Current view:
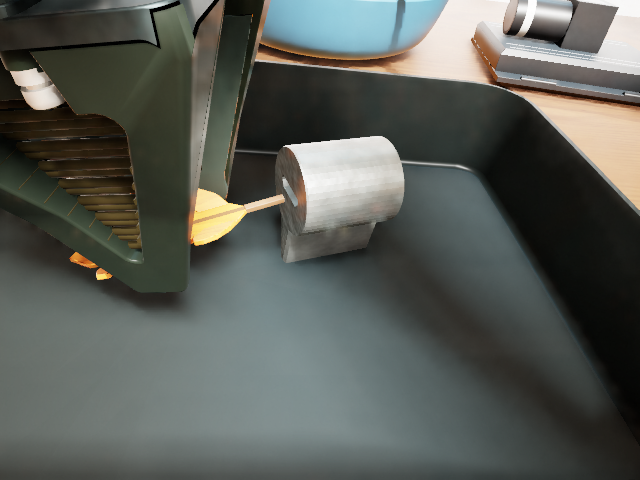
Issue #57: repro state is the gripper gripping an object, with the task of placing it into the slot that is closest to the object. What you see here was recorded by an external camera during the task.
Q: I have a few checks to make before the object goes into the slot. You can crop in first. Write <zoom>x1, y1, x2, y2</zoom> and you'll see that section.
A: <zoom>170, 130, 340, 300</zoom>
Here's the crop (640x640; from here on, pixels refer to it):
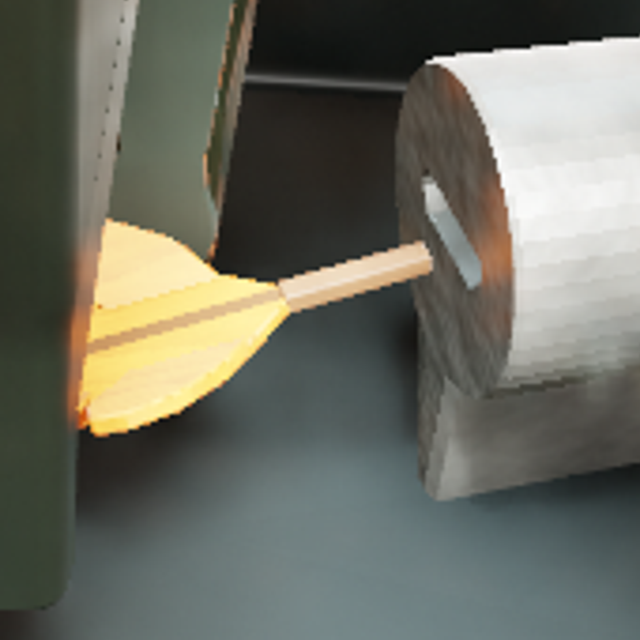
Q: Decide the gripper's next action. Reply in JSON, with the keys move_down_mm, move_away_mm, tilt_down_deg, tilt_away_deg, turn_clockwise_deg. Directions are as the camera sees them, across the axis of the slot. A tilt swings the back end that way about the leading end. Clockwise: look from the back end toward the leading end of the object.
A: {"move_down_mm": -1.7, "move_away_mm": 1.7, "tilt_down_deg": -7, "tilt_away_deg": -5, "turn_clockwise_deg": 0}
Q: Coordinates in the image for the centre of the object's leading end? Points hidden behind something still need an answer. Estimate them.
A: [427, 256]
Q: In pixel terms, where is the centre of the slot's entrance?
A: [450, 232]
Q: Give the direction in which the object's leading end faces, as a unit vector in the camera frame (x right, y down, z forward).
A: [0.91, -0.29, 0.28]
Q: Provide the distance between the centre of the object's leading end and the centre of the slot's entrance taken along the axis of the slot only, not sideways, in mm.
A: 2.9 mm
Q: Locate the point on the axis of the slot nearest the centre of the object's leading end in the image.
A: [418, 237]
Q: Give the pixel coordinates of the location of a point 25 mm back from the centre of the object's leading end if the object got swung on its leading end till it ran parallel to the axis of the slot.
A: [132, 299]
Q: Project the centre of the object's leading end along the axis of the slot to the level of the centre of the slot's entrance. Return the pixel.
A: [460, 251]
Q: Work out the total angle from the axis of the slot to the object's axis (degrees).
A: 9°
